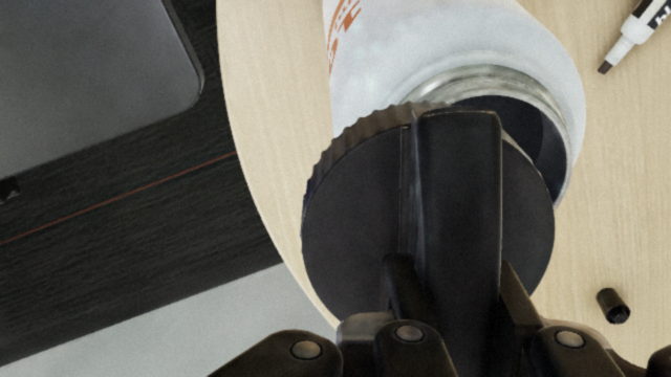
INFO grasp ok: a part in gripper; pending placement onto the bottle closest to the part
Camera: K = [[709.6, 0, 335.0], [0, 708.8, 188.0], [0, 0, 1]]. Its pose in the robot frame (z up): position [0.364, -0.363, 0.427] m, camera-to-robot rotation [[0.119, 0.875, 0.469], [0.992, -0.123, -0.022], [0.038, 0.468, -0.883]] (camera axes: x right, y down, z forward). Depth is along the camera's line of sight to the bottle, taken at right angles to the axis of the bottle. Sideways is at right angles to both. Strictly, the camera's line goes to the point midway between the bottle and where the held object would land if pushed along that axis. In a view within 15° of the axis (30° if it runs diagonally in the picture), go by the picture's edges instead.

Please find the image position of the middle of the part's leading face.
(418, 210)
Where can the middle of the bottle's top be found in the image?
(481, 176)
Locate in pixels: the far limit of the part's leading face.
(455, 302)
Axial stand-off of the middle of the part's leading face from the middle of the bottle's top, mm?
17.0 mm
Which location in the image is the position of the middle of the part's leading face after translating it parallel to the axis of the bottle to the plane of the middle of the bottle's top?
(410, 184)
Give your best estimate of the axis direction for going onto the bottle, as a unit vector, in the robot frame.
[0.00, 0.00, -1.00]
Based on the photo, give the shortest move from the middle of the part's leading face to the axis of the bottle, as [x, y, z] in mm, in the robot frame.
[0.5, 22.5, 0.0]
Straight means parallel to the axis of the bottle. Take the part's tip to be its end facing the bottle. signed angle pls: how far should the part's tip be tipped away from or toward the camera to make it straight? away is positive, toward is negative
-6°
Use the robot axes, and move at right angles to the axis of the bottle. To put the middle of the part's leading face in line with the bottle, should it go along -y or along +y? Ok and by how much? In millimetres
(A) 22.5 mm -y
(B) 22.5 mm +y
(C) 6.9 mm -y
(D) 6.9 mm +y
B
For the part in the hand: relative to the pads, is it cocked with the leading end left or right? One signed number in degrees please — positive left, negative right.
1
